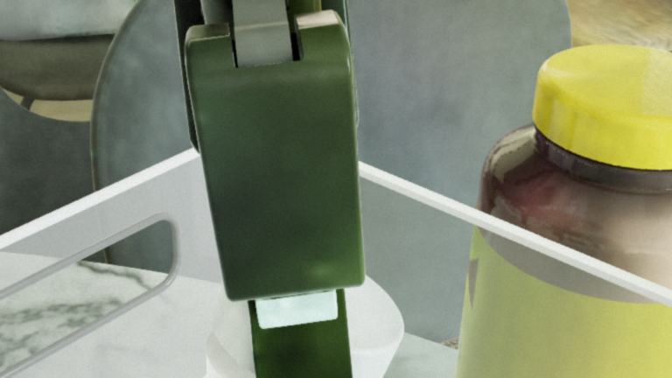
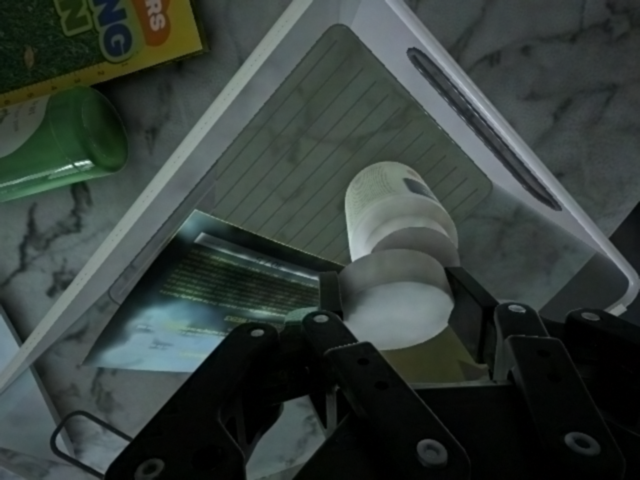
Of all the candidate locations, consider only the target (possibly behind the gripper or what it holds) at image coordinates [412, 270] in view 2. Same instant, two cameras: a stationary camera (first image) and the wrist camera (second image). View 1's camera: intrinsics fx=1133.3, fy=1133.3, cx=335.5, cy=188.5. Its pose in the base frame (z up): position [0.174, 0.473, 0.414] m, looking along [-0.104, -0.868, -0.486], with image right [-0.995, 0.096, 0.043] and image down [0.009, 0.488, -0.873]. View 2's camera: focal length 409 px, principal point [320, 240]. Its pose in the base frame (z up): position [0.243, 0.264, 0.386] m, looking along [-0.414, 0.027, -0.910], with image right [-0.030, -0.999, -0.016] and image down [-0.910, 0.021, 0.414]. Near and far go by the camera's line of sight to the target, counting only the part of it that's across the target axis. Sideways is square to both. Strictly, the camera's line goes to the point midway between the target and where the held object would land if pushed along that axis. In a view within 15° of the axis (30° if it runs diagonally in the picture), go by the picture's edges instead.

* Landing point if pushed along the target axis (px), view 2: [385, 276]
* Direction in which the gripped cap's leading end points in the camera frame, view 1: [-0.38, 0.84, 0.38]
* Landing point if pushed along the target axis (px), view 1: [295, 372]
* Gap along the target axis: 10 mm
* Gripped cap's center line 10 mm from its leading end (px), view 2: [392, 307]
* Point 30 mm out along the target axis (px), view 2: [428, 309]

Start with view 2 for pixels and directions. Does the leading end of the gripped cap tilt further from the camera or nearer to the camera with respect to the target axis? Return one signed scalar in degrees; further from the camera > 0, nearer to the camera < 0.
-20

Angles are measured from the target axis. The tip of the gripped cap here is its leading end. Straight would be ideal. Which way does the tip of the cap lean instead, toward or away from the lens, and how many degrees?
Toward the lens, 20°
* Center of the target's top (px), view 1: [282, 345]
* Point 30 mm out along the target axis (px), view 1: [285, 250]
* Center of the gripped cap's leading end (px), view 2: [388, 287]
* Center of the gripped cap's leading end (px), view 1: [296, 341]
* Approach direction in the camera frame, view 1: [-0.04, 0.87, 0.49]

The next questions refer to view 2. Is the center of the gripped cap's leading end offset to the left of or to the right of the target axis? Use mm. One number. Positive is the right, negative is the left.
-12

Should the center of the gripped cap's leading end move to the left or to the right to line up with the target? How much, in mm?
12 mm right

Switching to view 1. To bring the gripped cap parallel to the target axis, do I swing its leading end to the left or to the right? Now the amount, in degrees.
20° right

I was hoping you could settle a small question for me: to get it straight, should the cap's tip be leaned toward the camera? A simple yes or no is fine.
No

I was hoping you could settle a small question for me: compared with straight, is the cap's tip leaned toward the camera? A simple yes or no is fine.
Yes
